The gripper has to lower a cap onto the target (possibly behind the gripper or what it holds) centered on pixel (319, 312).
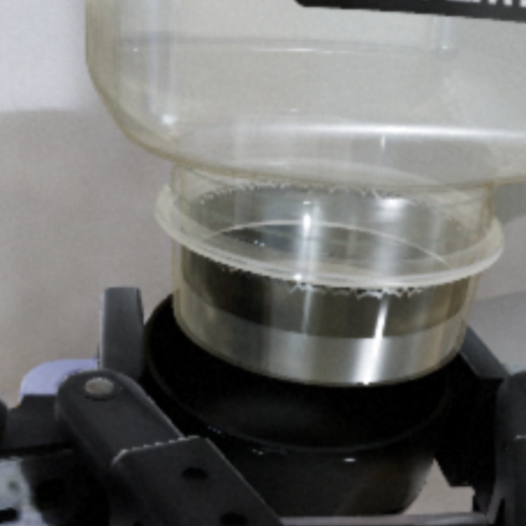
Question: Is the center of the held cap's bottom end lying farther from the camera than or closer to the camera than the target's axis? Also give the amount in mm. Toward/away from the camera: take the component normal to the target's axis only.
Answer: 0 mm

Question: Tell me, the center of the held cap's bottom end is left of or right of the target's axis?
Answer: left

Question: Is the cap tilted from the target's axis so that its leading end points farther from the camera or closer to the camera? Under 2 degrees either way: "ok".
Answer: closer

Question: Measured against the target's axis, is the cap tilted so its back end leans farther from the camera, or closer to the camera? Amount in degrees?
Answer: farther, 7 degrees

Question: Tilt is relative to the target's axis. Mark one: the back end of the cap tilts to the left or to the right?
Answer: left
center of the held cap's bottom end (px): [300, 346]
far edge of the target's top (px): [324, 259]
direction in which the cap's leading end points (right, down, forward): [0.00, -0.88, -0.48]
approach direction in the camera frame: [-0.01, -0.93, -0.37]
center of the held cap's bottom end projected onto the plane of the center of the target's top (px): [304, 310]
